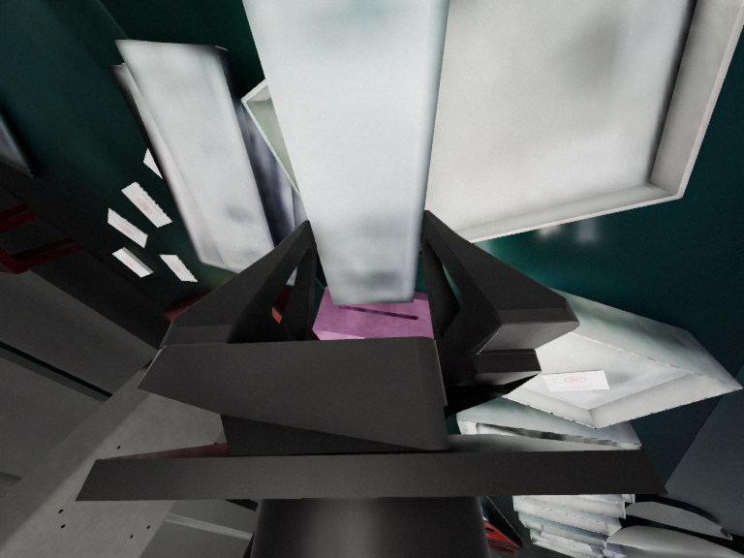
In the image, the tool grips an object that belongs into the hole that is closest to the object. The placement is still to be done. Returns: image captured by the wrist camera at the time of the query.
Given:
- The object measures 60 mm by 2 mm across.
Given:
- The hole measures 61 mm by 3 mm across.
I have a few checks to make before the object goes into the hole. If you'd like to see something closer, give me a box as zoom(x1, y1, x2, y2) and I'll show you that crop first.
zoom(180, 0, 610, 430)
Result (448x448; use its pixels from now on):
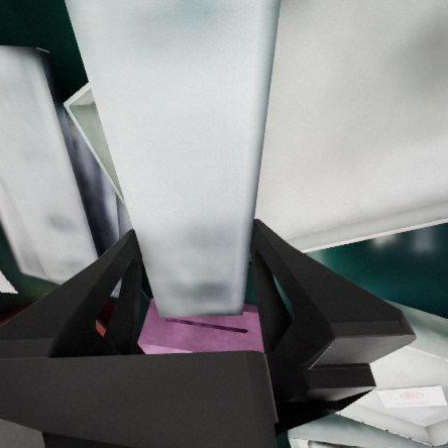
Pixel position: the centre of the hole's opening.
(206, 325)
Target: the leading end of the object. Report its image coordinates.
(201, 315)
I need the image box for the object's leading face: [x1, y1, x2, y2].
[160, 313, 242, 317]
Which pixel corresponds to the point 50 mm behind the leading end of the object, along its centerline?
(196, 261)
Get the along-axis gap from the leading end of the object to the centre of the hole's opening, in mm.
6.7 mm
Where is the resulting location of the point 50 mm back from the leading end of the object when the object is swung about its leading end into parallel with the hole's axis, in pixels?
(198, 275)
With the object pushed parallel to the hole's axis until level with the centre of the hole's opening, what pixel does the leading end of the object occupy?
(201, 319)
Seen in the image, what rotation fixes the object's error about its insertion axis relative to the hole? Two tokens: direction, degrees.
clockwise 10
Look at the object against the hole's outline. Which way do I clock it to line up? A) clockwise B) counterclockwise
A
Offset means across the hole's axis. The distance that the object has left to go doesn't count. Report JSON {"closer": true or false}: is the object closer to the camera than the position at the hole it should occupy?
{"closer": false}
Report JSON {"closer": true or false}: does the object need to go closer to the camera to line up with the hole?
{"closer": true}
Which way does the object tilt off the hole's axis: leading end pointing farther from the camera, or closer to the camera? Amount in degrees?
Closer, 13 deg
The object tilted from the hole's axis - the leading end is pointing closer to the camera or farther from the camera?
Closer
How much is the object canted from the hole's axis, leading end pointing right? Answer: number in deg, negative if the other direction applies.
1
